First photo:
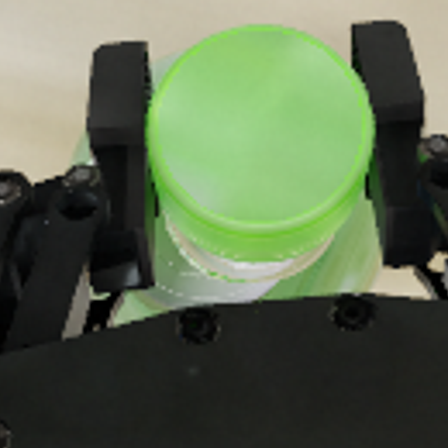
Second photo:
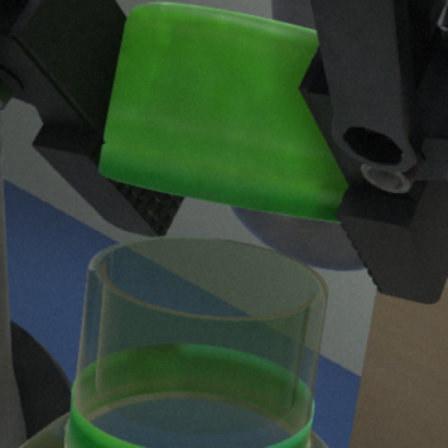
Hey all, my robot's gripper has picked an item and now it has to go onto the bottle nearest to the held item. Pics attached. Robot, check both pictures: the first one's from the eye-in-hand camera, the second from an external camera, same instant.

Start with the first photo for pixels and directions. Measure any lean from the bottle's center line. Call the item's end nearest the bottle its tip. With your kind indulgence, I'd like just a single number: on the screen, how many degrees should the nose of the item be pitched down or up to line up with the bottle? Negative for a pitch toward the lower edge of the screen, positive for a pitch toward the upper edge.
+13°

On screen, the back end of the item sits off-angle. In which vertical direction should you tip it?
Down

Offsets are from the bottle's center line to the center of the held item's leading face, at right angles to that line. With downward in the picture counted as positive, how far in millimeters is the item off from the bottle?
-5.0 mm

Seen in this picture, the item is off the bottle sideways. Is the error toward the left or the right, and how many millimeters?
Toward the left, 0.6 mm

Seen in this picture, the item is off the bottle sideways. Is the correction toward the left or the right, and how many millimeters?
Toward the right, 0.6 mm

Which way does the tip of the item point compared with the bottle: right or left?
Right

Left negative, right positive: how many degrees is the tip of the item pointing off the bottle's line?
5°

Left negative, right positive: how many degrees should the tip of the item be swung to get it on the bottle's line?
-5°
